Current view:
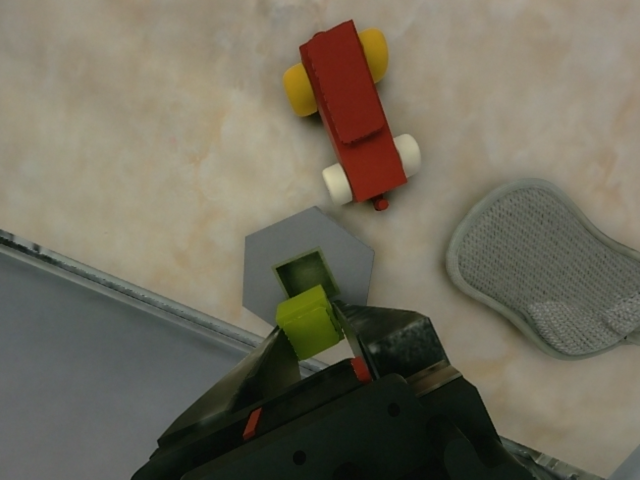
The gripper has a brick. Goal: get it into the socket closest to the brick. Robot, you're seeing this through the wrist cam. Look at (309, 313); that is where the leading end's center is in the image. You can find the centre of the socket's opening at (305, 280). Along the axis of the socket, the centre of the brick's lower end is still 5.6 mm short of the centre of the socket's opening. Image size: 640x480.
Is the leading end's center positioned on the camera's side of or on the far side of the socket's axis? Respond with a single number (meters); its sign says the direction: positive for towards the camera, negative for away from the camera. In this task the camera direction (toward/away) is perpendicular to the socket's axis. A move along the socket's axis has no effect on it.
-0.0209
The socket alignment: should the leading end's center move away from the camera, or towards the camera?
Towards
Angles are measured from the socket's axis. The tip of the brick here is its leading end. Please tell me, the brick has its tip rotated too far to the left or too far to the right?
Too far to the left.
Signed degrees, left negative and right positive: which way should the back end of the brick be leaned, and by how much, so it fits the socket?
-9.2°
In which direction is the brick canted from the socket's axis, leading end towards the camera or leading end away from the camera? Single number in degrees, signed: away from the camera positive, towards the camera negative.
2.9
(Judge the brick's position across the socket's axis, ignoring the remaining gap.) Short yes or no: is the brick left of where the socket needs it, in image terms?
No
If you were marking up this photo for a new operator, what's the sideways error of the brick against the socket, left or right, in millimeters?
Right, 7.3 mm
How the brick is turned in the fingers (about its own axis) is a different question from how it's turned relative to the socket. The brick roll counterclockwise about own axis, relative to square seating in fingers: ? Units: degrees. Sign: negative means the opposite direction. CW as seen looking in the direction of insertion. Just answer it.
2.2
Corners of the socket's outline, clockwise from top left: (275, 268), (317, 250), (336, 291), (294, 308)
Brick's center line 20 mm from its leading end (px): (311, 330)
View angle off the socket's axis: 22.1°
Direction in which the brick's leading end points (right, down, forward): [-0.13, -0.16, 0.98]
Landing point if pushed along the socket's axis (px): (309, 309)
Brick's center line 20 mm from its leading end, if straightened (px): (306, 331)
